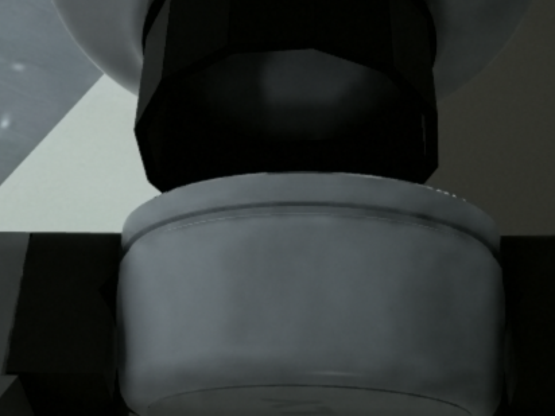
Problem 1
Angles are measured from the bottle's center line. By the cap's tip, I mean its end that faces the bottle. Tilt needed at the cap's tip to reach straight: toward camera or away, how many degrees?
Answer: Away, 19°
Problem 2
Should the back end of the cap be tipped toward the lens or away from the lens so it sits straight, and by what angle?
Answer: Toward the lens, 19°
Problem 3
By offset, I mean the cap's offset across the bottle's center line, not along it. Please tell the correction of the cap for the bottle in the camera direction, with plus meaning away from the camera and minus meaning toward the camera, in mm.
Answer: -2.7 mm
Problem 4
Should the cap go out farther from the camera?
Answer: No
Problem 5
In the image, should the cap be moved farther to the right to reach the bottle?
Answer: No
